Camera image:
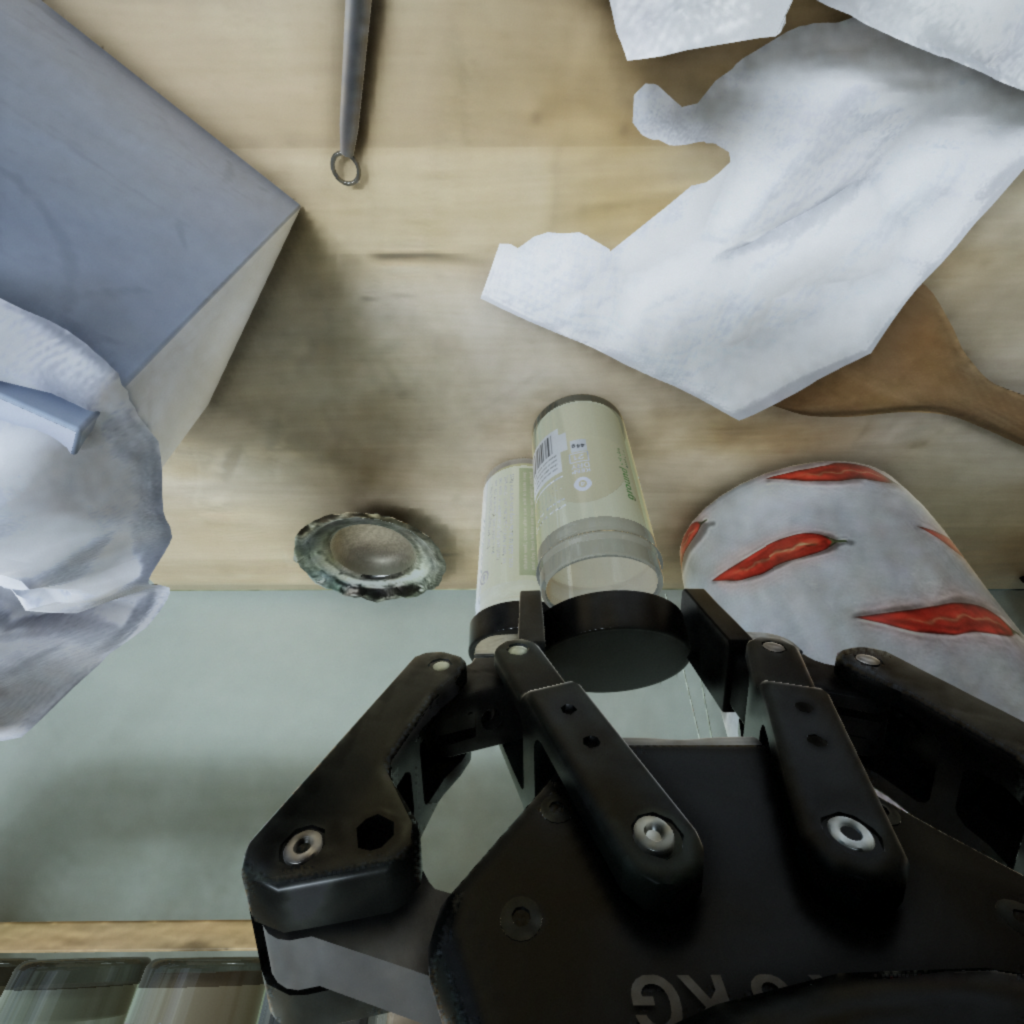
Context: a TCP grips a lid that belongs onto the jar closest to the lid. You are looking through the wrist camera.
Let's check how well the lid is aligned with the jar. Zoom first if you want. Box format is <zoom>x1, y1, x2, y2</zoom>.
<zoom>480, 490, 690, 700</zoom>
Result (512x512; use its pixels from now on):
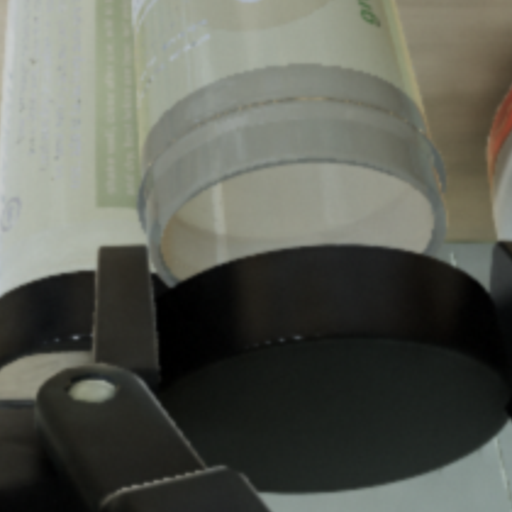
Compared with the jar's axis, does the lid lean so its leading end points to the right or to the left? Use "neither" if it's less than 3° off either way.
neither
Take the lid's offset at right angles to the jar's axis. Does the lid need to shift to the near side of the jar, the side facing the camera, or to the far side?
far
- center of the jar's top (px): (296, 245)
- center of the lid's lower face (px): (309, 340)
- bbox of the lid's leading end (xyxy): [130, 242, 495, 416]
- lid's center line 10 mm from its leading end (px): (319, 405)
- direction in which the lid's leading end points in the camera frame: [-0.01, -0.75, 0.66]
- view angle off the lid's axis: 63°
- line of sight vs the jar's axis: 58°
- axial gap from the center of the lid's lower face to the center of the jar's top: 18.3 mm
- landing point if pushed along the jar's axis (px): (293, 232)
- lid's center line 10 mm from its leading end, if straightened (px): (319, 405)
